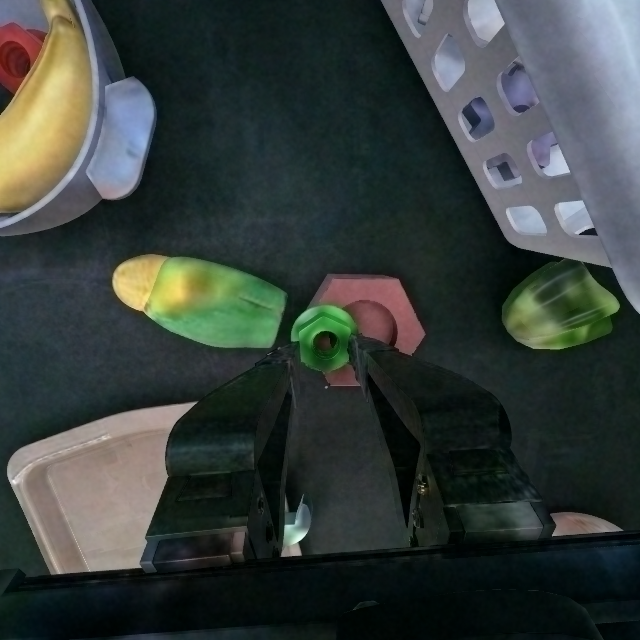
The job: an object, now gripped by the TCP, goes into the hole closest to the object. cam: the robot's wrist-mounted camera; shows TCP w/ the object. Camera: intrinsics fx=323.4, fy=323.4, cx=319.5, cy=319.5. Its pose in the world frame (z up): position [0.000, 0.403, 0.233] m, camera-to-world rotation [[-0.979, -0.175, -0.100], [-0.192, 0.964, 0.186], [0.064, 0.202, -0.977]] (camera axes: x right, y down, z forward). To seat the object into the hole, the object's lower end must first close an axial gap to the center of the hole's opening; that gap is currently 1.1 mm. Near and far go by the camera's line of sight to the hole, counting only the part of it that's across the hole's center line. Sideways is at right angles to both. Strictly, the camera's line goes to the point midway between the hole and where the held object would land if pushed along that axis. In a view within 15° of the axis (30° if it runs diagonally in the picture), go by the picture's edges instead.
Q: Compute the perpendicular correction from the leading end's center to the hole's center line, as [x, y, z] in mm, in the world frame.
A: [-18.7, -5.1, 0.0]
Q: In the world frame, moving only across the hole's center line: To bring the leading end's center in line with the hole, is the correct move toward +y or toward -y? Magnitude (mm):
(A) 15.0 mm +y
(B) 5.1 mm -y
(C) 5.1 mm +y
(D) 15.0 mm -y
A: B
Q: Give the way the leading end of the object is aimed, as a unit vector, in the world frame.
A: [-0.06, 0.02, -1.00]
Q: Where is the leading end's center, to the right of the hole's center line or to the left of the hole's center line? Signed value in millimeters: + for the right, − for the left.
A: -17.7
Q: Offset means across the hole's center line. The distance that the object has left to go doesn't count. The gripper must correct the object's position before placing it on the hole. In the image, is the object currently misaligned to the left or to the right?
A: To the left
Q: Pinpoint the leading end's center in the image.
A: (324, 338)
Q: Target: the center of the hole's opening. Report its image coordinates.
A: (363, 334)
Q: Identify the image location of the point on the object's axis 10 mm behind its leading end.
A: (325, 343)
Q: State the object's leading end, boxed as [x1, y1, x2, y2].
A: [290, 304, 358, 370]
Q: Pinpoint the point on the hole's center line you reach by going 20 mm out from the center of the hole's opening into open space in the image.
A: (372, 345)
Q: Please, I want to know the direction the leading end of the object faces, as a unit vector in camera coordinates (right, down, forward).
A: [-0.01, -0.17, 0.98]
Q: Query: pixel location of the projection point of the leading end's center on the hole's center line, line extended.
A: (364, 334)
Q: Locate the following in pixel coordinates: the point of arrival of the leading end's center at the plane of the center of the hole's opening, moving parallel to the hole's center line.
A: (324, 337)
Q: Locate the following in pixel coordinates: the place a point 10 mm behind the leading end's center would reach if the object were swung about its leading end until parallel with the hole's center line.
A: (326, 343)
